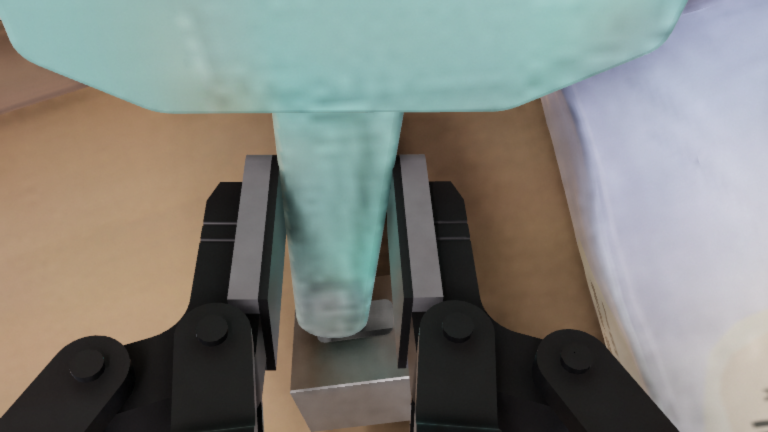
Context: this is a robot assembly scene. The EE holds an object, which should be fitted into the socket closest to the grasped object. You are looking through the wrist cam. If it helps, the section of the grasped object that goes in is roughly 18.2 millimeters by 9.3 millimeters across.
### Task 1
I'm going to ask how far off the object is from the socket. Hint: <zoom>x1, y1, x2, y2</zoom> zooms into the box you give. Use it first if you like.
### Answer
<zoom>150, 130, 420, 400</zoom>
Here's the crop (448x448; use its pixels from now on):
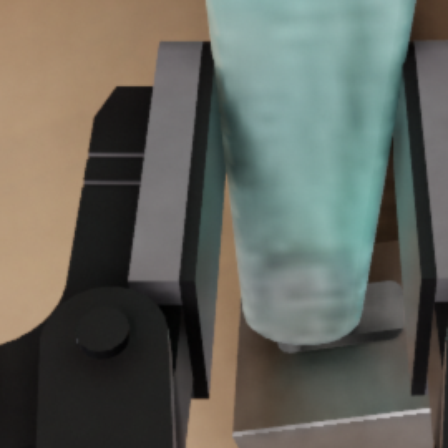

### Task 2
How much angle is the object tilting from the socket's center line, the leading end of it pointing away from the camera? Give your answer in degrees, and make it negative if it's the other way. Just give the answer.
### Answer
8.4

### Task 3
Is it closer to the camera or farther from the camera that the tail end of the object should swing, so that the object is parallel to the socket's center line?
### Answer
farther

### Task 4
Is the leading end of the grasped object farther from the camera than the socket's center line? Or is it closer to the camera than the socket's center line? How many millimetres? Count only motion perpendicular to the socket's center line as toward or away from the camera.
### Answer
closer, 1.1 mm
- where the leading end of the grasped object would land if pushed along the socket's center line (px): x=308, y=335
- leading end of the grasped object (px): x=303, y=323
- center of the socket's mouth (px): x=340, y=316

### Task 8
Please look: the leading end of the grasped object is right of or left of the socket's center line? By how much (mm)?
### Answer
left, 5.6 mm

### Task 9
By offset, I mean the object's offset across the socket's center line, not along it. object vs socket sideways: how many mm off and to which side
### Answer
5.6 mm, left

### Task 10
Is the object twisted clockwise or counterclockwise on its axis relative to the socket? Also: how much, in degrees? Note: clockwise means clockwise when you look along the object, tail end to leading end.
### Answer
counterclockwise, 0.2 degrees
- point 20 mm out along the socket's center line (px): x=310, y=238

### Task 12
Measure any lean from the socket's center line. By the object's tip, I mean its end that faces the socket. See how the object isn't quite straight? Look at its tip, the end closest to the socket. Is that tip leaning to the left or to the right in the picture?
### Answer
Left

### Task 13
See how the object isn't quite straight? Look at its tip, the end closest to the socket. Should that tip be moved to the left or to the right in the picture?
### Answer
Right
